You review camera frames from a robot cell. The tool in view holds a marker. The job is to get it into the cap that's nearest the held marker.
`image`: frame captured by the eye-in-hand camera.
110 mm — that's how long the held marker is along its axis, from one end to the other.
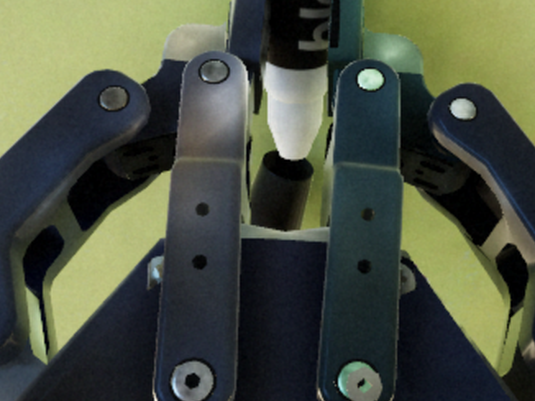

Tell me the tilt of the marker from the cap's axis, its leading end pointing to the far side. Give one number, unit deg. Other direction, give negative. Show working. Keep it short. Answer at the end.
If it were straight, the marker would be seen about 60° from end-on
It's seen about 58° from end-on
Its rear end leans 60 - 58 = 2° to the near side, so its leading end points to the far side
=> 2

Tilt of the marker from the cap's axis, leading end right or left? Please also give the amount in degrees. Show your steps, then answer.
Leading end at (293, 151)
30 mm back along its center line: (297, 49)
If it were straight, that would be at (324, 53)
The difference has a component of 26.6 px left
At about 4.03 px/mm, that's 26.6 / 4.03 = 6.6 mm
Its rear end leans asin(6.6 / 30) = 13° that way, so its leading end points right
=> Right, 13°

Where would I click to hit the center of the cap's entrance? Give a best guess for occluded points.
(288, 165)

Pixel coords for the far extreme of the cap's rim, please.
(292, 152)

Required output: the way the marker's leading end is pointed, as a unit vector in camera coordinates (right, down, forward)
[-0.06, 0.82, 0.57]

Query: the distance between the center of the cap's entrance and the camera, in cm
19.5 cm

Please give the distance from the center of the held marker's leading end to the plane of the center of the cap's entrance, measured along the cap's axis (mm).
6.0 mm

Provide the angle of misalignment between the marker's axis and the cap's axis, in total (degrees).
13°
